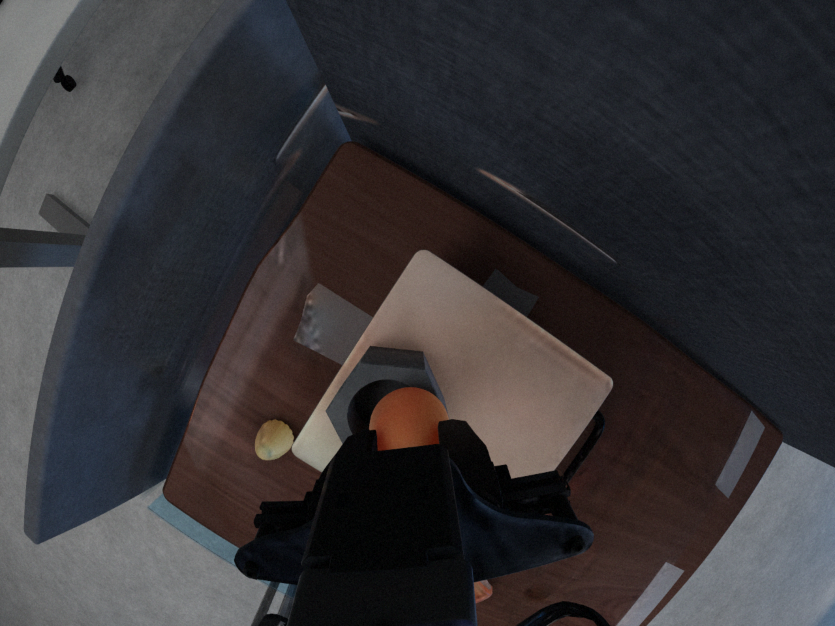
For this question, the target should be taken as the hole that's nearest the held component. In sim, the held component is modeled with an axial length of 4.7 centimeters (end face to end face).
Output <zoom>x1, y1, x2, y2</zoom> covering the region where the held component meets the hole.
<zoom>310, 360, 510, 560</zoom>
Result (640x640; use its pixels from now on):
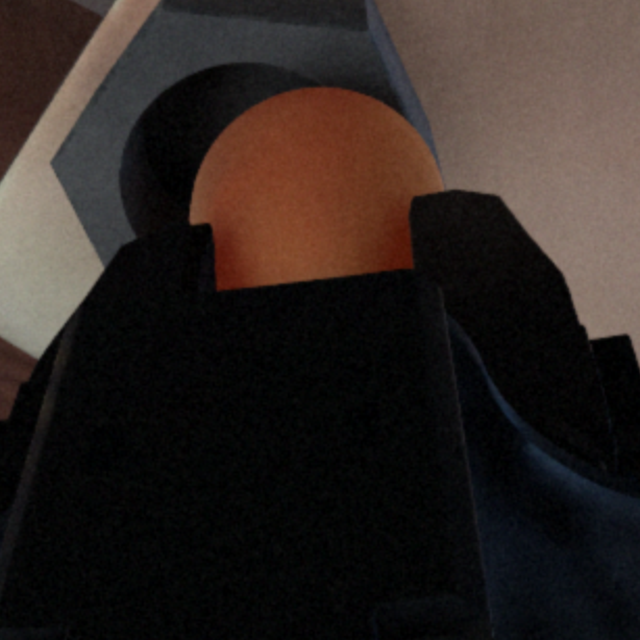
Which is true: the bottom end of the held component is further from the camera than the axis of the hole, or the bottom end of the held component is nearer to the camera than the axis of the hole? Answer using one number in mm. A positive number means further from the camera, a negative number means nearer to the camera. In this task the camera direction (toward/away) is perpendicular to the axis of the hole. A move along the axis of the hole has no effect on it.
1.3
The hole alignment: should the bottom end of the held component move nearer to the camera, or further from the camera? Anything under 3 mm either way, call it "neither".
neither
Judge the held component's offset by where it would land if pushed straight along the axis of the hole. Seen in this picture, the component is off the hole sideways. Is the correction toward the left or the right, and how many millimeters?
Toward the left, 10.7 mm
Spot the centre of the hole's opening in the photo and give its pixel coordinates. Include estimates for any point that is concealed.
(248, 187)
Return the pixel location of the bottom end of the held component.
(321, 207)
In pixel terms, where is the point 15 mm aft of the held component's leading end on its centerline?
(321, 245)
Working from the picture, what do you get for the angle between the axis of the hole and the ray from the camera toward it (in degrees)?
20 degrees
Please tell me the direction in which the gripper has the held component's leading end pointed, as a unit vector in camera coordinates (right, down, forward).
[-0.01, -0.09, 1.00]
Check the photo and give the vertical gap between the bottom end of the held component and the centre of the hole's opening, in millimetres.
1.5 mm
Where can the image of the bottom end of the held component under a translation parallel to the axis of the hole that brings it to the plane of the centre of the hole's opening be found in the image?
(321, 203)
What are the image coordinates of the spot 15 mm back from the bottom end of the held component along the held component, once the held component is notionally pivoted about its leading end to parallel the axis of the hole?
(320, 245)
